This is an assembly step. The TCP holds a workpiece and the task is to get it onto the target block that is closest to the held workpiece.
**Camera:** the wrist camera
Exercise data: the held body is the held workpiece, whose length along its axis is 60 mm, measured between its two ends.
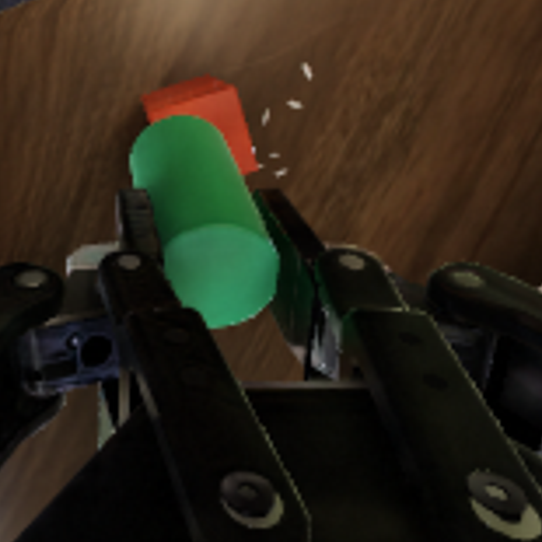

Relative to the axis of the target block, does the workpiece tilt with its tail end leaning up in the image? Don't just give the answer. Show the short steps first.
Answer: Leading end at (178, 157)
50 mm back along its center line: (207, 256)
If it were straight, that would be at (200, 197)
The difference has a component of 61.3 px down in the image
At about 4.22 px/mm, that's 61.3 / 4.22 = 14.5 mm
Its tail end leans asin(14.5 / 50) = 17° that way, so its leading end points up in the image
Answer: no
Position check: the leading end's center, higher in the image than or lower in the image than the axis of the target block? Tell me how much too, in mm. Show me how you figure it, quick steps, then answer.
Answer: Leading end at (178, 157), target block at (204, 141)
Gap along the axis ≈ 17.2 mm
Pushed straight on, it lands at (173, 147)
Its miss has a component of 6.3 px down in the image
Scale that way ≈ 3.04 px/mm
Offset = 6.3 / 3.04 = 2.1 mm
Answer: 2.1 mm lower
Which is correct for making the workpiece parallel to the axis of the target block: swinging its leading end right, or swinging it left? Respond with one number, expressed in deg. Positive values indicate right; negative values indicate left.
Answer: 3
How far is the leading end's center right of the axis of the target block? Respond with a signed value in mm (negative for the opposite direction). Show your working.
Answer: Leading end at (178, 157), target block at (204, 141)
Gap along the axis ≈ 17.2 mm
Pushed straight on, it lands at (173, 147)
Its miss has a component of 30.7 px left
Scale that way ≈ 3.11 px/mm
Offset = 30.7 / 3.11 = 9.9 mm
Answer: -9.9
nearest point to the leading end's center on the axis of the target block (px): (212, 150)
